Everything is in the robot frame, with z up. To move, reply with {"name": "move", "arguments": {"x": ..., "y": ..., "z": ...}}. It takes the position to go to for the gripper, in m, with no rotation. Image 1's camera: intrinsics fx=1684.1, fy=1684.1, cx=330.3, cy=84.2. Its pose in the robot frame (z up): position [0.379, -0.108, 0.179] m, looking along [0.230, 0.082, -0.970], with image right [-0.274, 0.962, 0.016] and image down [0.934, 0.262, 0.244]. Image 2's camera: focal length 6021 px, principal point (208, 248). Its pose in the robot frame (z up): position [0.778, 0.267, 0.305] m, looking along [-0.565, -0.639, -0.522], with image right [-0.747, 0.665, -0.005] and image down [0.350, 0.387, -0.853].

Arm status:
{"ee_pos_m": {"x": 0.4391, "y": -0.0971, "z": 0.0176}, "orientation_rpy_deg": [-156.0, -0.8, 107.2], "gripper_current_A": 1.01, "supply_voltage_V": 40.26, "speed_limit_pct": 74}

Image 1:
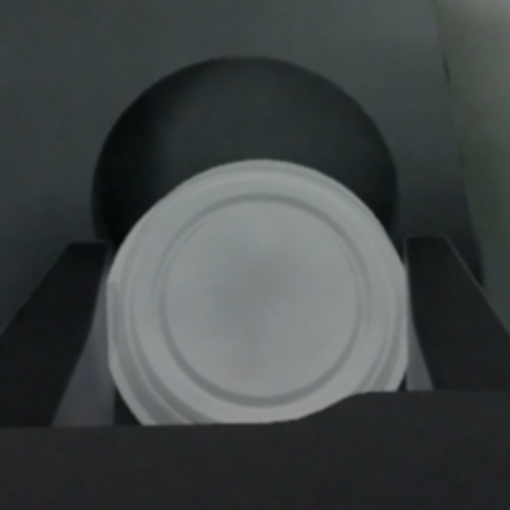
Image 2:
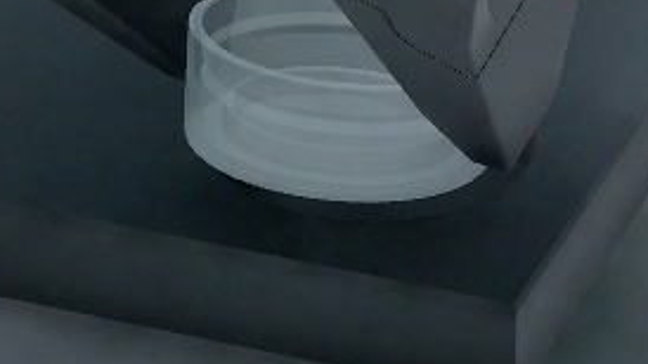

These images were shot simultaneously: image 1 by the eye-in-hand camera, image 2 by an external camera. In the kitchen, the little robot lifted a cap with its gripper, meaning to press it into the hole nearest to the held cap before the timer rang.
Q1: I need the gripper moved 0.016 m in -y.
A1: {"name": "move", "arguments": {"x": 0.4391, "y": -0.1131, "z": 0.0176}}
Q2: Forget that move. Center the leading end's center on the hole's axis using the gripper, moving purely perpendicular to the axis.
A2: {"name": "move", "arguments": {"x": 0.4309, "y": -0.1012, "z": 0.0176}}
